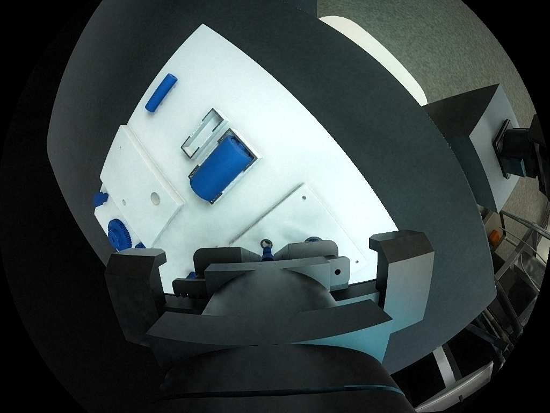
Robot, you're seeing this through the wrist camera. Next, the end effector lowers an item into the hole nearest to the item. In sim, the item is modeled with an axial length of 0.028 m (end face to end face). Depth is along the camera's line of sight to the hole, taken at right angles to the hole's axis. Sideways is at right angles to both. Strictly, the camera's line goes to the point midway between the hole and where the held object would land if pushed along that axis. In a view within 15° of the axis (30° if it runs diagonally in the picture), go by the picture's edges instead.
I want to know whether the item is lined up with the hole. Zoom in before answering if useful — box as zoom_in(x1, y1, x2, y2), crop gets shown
zoom_in(220, 190, 320, 290)
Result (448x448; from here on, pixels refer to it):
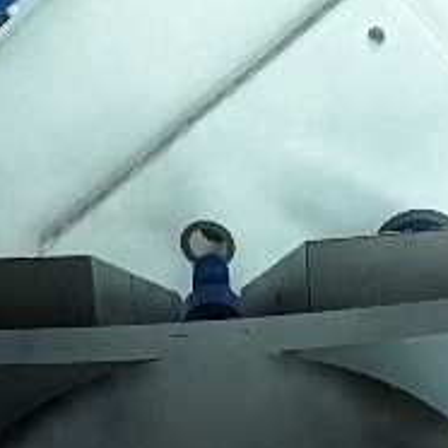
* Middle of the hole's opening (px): (207, 245)
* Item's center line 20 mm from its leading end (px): (212, 310)
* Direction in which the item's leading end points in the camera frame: [-0.05, -0.21, 0.98]
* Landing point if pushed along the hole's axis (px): (217, 254)
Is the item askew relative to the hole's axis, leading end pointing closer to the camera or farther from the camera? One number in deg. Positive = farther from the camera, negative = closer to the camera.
9.4
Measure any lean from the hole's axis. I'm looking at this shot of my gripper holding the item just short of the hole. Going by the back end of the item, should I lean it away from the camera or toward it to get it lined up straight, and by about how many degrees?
Away from the camera, 9.4°
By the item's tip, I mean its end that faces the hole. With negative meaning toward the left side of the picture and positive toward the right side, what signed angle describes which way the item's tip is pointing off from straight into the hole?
-10.2°
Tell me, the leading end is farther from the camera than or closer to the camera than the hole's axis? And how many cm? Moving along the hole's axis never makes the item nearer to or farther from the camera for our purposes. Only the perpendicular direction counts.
Farther, 0.1 cm
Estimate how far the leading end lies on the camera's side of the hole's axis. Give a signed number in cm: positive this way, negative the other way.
-0.1
